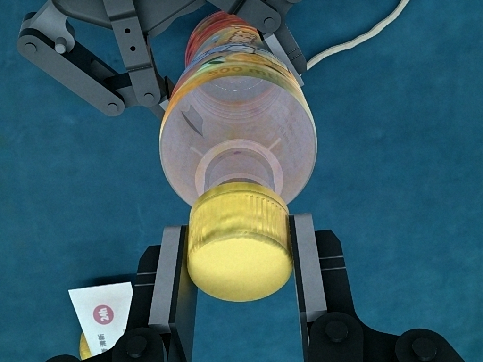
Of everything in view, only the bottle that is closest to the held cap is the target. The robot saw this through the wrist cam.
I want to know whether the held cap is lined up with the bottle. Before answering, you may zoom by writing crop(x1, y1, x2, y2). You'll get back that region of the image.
crop(140, 100, 340, 300)
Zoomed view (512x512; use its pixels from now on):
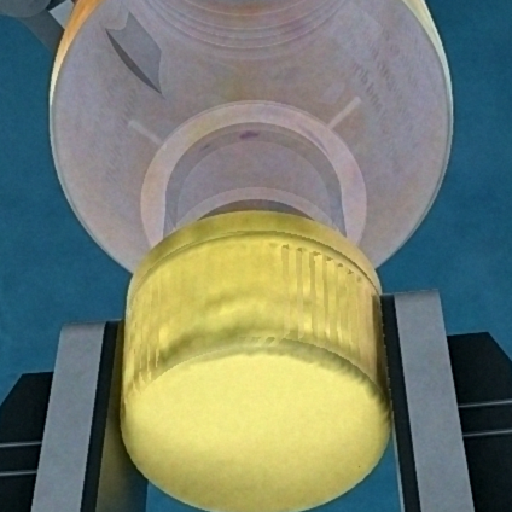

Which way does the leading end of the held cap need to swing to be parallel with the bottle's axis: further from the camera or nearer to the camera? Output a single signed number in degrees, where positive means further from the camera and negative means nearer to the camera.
14

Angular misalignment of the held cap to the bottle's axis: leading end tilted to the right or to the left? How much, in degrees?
0 degrees

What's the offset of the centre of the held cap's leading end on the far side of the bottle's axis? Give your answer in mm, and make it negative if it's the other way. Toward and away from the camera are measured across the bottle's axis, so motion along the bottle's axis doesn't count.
-4.5

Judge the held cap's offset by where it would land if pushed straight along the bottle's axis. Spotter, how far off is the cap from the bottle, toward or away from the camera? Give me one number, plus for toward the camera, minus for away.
+4.5 mm
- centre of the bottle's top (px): (255, 274)
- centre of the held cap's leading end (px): (254, 308)
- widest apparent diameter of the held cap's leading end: 255 px
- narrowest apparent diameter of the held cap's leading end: 184 px
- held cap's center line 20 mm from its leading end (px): (256, 435)
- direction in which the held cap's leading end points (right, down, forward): [-0.01, -0.64, 0.76]
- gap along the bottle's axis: 16.7 mm
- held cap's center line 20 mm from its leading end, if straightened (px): (255, 401)
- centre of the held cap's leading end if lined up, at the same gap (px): (255, 340)
